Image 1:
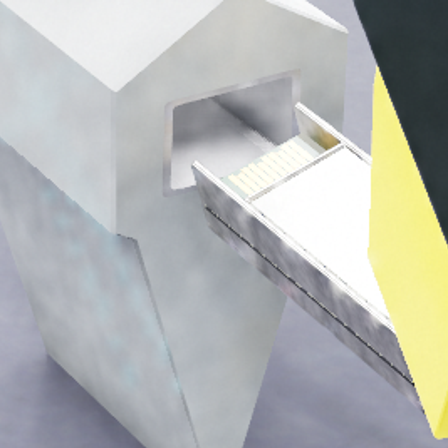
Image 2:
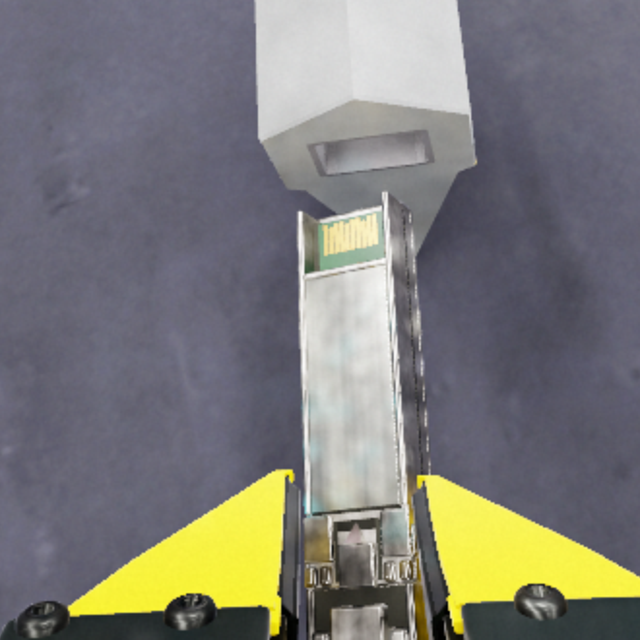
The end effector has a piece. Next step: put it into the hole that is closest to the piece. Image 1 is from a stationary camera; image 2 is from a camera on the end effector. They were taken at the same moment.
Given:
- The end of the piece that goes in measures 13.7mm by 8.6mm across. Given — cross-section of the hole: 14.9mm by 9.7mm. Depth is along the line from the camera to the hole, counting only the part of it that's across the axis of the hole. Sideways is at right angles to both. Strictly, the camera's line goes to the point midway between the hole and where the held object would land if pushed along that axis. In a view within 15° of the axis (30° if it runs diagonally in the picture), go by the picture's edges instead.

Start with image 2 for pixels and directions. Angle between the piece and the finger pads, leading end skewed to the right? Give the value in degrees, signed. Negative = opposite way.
-1
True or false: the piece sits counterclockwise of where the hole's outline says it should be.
True.
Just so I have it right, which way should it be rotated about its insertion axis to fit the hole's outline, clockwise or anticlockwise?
Clockwise
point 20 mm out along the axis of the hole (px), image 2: (382,290)
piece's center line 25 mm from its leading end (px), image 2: (363,390)
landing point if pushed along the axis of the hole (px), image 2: (350,153)
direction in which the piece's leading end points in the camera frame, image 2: [-0.04, -0.91, 0.42]
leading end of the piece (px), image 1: (250,161)
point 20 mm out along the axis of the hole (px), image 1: (337,214)
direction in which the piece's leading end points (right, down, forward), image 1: [-0.50, -0.54, 0.68]
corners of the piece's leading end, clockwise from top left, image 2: (294,206), (387,184), (412,206), (323,226)
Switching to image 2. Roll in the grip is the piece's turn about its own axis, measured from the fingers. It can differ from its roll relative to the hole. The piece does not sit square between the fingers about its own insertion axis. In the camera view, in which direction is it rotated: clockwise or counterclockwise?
Counterclockwise
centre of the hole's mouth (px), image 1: (232,133)
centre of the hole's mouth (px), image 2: (372,154)
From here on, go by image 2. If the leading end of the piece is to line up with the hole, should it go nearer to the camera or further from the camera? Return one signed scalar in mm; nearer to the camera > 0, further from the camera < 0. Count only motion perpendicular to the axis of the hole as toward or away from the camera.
-0.8
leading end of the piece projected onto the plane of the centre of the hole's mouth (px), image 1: (209,129)
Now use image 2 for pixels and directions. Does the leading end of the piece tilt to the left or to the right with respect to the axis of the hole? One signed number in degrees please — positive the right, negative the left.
1
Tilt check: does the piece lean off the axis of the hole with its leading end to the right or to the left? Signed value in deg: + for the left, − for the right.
-1
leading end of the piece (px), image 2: (354,206)
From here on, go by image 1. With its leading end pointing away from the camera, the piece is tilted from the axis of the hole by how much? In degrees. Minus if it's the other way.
0
